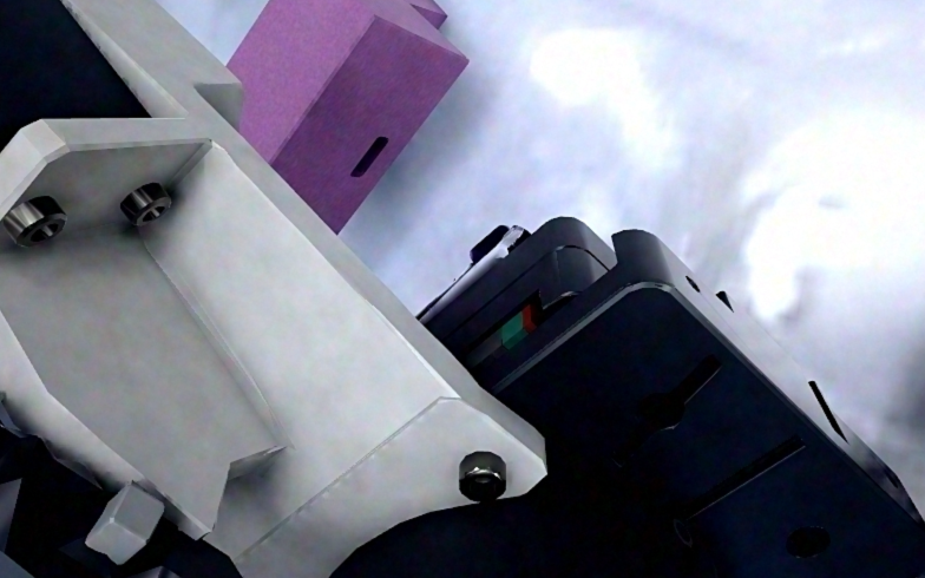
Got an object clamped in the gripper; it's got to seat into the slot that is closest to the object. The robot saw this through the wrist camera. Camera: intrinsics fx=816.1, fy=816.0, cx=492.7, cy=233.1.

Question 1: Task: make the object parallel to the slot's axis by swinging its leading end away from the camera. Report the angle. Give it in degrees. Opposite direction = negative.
2
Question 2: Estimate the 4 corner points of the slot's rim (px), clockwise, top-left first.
(378, 135), (390, 138), (361, 177), (348, 175)
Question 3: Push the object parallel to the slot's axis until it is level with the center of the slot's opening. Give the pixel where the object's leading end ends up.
(379, 125)
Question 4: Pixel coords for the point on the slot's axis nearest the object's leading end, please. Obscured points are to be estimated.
(472, 267)
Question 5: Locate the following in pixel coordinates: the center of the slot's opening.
(369, 157)
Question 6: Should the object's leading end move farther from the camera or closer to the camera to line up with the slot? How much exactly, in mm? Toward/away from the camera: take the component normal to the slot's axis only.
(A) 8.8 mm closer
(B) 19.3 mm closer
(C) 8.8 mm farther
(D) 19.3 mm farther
C
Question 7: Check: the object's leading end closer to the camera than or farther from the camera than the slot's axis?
Closer
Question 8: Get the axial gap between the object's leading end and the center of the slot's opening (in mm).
44.7 mm
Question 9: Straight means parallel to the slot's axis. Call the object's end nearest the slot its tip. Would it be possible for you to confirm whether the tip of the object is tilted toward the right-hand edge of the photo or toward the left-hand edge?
It is tilted toward the right-hand edge.
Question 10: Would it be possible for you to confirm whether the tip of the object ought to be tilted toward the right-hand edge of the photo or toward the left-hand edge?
It ought to be tilted toward the left-hand edge.
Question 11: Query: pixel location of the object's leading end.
(487, 237)
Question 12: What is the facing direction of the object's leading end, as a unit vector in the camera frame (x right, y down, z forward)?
[-0.54, -0.78, 0.31]
